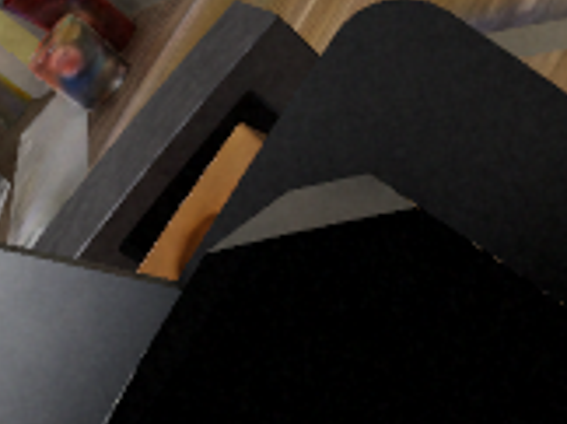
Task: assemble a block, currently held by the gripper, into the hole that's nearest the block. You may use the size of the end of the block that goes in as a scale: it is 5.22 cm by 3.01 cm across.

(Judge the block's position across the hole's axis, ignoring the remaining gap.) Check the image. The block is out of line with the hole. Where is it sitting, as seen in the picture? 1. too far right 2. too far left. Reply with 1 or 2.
2

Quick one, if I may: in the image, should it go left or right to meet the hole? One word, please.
right

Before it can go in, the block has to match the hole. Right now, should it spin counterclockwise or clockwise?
clockwise

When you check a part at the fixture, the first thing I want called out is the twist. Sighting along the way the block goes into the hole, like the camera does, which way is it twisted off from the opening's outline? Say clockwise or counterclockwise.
counterclockwise

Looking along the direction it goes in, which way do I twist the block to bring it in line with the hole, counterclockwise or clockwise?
Twist it 8° clockwise.

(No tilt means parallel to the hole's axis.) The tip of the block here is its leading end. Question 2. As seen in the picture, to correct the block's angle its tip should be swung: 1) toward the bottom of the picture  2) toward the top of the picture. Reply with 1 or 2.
1

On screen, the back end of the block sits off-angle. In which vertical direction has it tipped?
Down

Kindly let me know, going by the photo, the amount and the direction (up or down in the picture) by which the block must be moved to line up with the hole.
Up, 2.6 mm

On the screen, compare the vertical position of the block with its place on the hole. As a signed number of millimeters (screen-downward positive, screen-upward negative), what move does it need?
-2.6 mm

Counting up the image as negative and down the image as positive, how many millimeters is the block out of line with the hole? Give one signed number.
+2.6 mm
